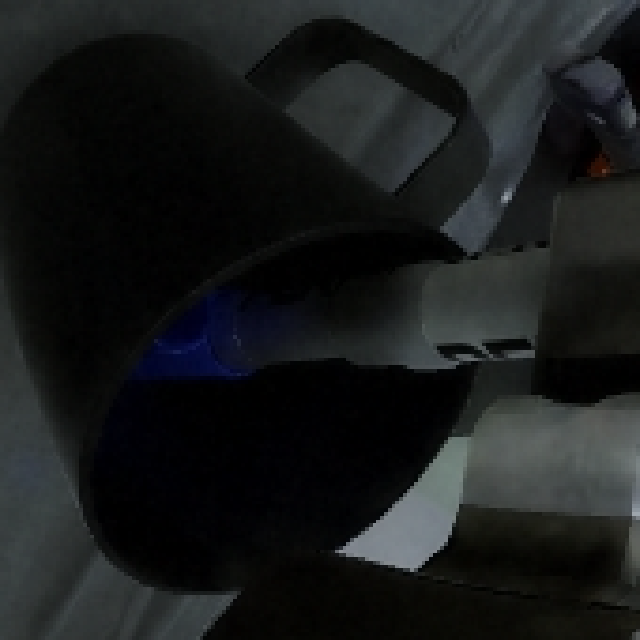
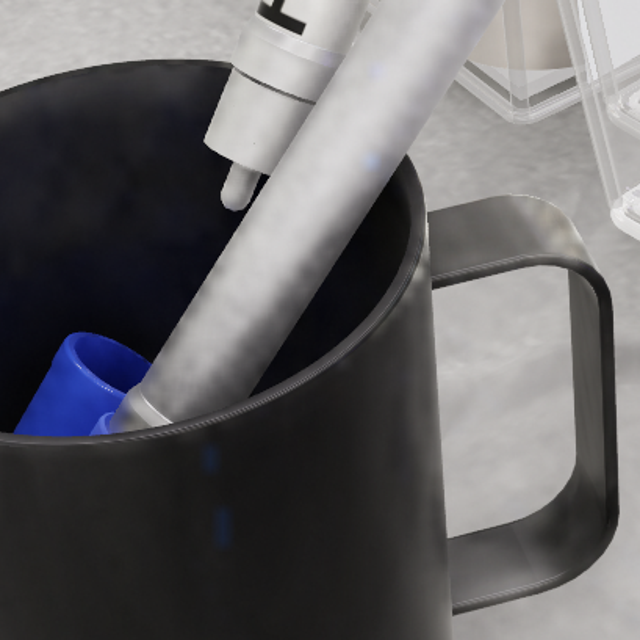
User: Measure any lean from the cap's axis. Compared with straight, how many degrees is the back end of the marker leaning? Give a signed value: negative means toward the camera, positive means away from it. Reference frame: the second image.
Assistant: +7°
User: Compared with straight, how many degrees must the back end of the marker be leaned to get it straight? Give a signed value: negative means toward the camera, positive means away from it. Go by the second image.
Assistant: -7°
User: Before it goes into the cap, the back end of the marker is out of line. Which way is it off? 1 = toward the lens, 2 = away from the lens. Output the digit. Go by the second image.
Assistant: 2
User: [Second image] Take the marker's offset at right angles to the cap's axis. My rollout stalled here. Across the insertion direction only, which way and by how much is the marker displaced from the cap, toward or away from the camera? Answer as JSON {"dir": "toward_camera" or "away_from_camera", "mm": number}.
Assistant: {"dir": "toward_camera", "mm": 7.5}
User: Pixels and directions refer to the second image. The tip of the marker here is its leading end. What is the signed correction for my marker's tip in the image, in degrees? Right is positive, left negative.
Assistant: -9°
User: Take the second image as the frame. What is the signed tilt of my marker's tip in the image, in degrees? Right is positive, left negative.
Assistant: 9°
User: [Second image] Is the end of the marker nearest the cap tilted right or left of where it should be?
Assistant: right
